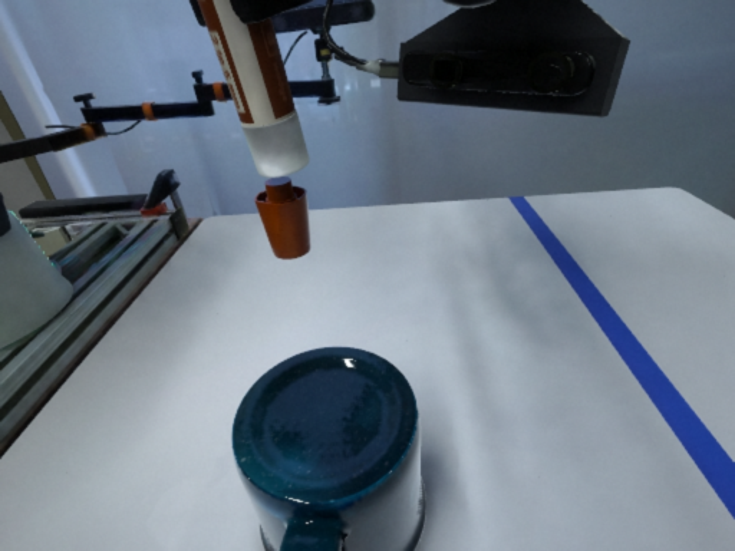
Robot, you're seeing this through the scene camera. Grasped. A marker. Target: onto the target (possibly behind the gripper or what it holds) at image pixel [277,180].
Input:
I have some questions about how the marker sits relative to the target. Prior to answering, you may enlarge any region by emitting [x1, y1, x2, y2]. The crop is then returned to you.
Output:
[190, 80, 340, 230]
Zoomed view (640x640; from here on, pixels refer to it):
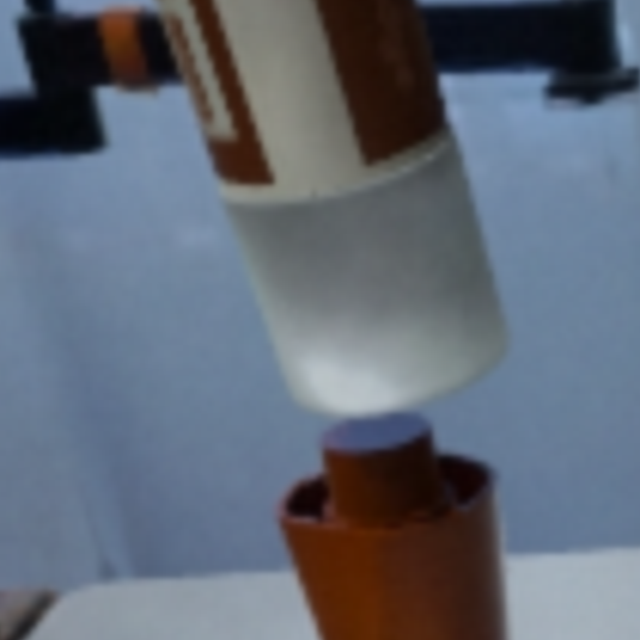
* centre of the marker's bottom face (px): (401, 367)
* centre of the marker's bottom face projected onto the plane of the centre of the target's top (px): (415, 437)
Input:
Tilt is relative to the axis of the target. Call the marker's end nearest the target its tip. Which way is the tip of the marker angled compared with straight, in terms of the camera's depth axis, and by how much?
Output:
Away from the camera, 4°
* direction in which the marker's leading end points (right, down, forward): [0.16, 0.77, 0.62]
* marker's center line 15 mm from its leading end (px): (342, 175)
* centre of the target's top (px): (375, 431)
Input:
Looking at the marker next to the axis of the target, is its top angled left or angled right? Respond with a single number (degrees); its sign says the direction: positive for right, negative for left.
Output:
-6
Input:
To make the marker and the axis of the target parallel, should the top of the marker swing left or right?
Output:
right
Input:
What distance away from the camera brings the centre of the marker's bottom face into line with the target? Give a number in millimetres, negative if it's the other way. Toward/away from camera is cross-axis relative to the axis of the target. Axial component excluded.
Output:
+3
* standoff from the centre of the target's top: 6 mm
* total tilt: 7°
